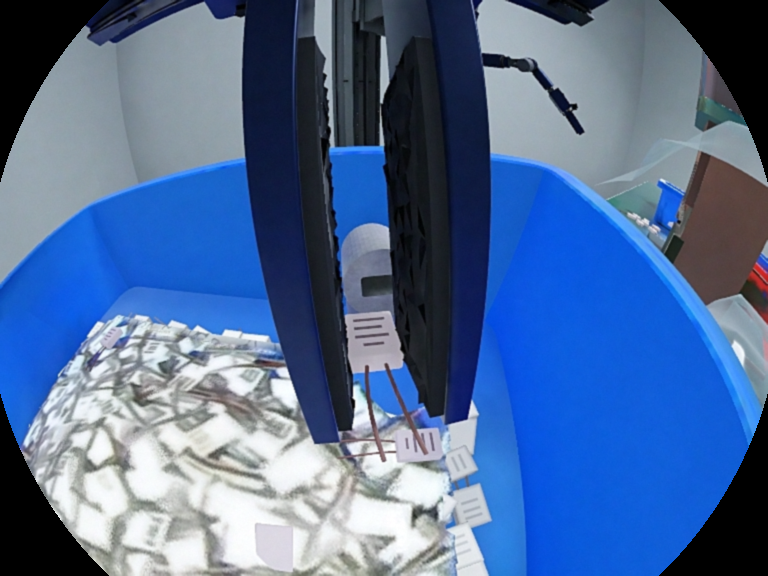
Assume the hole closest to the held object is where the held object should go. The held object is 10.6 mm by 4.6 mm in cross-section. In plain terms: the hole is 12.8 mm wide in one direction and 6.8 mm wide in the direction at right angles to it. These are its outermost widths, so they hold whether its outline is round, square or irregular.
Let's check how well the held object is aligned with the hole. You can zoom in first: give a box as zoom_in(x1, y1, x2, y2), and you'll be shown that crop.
zoom_in(180, 180, 500, 500)
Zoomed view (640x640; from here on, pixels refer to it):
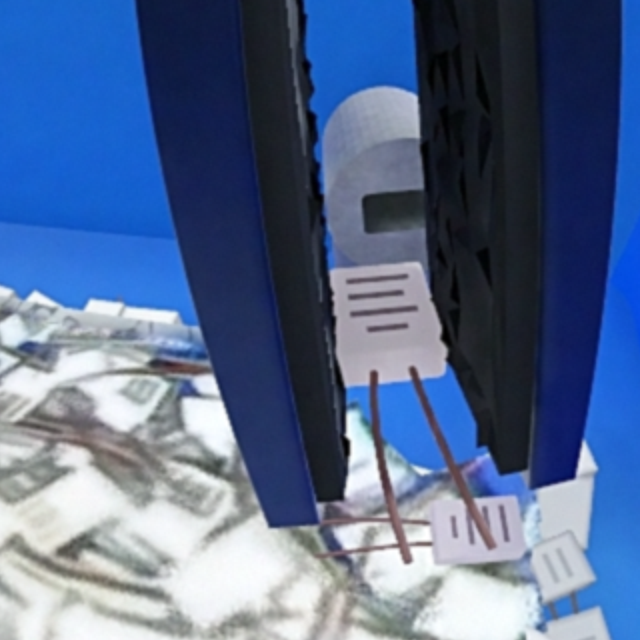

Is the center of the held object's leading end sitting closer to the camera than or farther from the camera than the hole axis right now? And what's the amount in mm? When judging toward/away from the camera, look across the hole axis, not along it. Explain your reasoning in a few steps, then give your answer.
Leading end at [374, 279], hole at [404, 210]
Gap along the axis ≈ 21.0 mm
Pushed straight in, it lands at [359, 199]
Its miss has a component of 22.4 px closer to the camera
Scale that way ≈ 5.92 px/mm
Offset = 22.4 / 5.92 = 3.8 mm
Final answer: 3.8 mm closer

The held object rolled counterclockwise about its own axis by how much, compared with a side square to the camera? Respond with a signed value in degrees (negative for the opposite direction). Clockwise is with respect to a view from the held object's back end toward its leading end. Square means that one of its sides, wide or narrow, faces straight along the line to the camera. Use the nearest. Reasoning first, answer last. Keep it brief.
Across its leading end, its midline runs from [329, 283] to [420, 275]
Square to the camera, that would run from [329, 288] to [420, 270]
So it's rolled about 7° clockwise
Final answer: -7

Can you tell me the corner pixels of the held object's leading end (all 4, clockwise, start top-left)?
[327, 267], [420, 258], [420, 291], [330, 299]

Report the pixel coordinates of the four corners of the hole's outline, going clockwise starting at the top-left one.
[361, 194], [446, 186], [445, 226], [364, 234]

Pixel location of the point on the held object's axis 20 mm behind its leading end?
[401, 411]

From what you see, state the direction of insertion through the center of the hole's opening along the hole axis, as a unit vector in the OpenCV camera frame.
[-0.16, -0.46, 0.87]

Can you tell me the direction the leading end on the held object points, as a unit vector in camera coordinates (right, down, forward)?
[-0.16, -0.48, 0.86]

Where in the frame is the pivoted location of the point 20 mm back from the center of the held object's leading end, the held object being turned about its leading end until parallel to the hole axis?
[400, 408]

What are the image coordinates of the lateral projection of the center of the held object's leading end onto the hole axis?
[431, 291]
